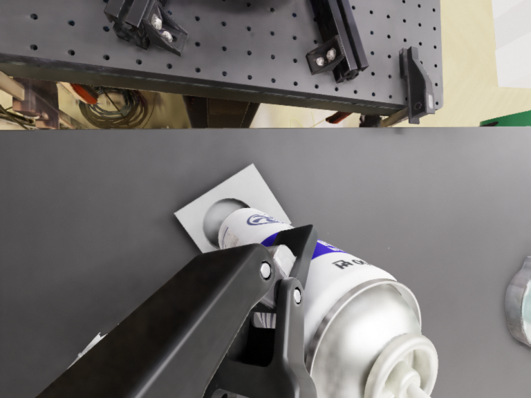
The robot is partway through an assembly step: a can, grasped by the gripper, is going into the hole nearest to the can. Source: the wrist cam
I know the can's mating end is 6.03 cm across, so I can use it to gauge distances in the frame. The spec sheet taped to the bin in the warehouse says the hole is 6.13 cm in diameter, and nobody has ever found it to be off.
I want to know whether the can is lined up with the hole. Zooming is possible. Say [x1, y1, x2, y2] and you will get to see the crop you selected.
[160, 118, 440, 398]
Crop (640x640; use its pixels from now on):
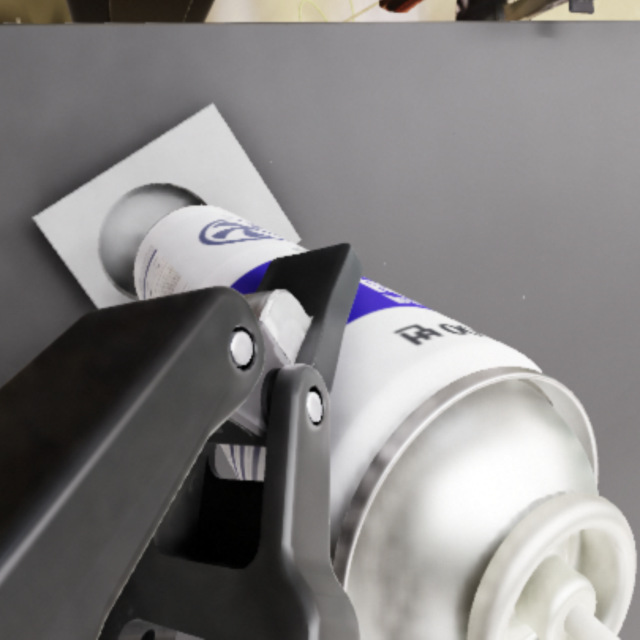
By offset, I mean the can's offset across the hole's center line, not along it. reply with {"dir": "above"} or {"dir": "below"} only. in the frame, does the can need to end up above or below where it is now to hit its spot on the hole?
{"dir": "above"}
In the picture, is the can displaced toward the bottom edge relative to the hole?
Yes
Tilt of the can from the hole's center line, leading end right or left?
Left
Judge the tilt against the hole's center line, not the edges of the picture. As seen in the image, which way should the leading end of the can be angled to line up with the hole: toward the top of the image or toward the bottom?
bottom
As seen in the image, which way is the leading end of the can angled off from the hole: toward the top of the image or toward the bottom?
top
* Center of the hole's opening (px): (160, 243)
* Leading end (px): (194, 264)
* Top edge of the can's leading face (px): (197, 205)
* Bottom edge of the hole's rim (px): (160, 304)
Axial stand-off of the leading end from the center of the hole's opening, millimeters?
Can't tell exactly from nearly end-on: roughly 10 to 36 mm. A look from the side would help.
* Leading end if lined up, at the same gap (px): (163, 246)
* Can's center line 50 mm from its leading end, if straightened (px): (214, 283)
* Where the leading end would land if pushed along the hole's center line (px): (190, 261)
